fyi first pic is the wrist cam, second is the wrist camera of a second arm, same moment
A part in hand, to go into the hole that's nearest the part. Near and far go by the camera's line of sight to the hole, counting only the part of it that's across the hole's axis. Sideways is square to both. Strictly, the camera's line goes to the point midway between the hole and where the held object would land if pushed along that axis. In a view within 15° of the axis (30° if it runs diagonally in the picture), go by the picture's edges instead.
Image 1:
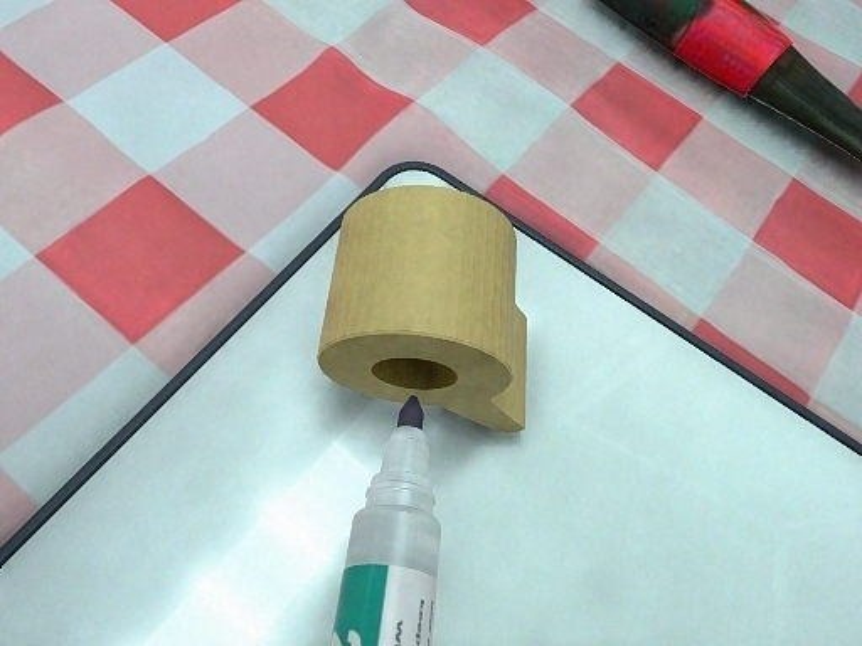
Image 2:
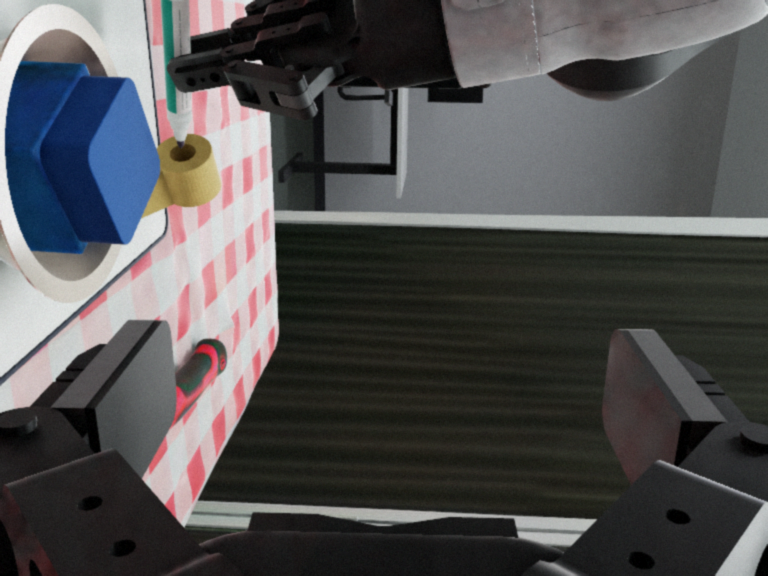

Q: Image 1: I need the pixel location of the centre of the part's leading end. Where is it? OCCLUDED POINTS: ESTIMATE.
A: [413, 396]
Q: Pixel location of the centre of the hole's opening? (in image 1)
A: [414, 374]
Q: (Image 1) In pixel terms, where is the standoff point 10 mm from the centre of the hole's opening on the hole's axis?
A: [409, 420]
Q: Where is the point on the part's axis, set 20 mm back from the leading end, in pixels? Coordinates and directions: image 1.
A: [401, 488]
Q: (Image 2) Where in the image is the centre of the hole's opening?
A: [182, 152]
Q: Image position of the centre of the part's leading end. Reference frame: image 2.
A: [180, 147]
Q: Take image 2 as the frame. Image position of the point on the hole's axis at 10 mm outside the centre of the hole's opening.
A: [179, 141]
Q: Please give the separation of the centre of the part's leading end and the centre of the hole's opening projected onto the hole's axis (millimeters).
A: 4.8
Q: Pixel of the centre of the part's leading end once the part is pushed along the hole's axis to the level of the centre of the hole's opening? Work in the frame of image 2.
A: [182, 153]
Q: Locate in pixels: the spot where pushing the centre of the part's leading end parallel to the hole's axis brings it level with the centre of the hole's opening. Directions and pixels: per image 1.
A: [416, 375]
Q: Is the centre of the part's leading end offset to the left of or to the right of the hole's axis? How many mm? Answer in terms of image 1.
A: 0.4 mm right
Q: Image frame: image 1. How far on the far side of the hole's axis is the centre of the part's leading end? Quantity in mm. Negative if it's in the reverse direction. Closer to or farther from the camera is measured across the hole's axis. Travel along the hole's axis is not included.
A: 0.1
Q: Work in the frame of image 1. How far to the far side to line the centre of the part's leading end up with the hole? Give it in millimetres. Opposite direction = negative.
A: -0.1
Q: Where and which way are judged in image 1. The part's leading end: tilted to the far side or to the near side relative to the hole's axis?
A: Far side
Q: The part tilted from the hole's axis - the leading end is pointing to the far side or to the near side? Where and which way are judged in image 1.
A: Far side
